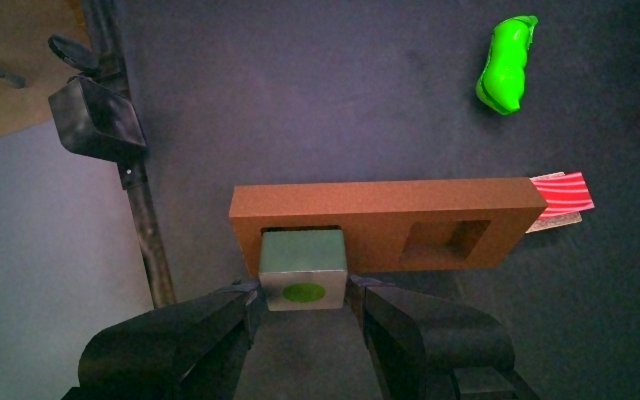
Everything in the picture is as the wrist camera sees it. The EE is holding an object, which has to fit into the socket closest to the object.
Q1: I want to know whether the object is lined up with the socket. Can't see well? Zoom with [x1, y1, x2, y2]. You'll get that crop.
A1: [230, 150, 400, 320]
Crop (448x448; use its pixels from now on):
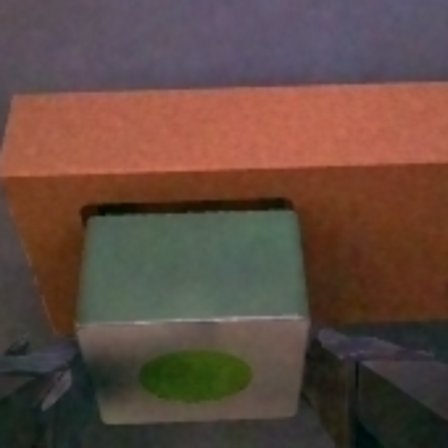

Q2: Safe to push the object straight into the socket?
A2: No. Move the object 0.9 mm to the left and 1.6 mm away from the viewer. Then push it straight in.

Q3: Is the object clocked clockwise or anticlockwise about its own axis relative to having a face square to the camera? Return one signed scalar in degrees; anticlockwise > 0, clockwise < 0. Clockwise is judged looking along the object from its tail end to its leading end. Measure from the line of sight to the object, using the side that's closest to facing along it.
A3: +2

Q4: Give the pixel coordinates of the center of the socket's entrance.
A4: (191, 261)

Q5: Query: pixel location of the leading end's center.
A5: (196, 270)

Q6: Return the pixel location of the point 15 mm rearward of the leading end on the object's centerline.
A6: (196, 342)

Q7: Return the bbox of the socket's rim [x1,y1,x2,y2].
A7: [77, 197, 294, 314]

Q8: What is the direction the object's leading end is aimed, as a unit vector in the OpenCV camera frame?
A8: [-0.04, -0.73, 0.68]

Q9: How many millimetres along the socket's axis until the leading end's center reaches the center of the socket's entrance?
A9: 3.2 mm

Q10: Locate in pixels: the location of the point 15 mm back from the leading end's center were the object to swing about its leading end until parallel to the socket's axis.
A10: (196, 343)

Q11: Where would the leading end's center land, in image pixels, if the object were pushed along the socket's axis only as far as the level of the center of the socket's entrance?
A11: (195, 256)
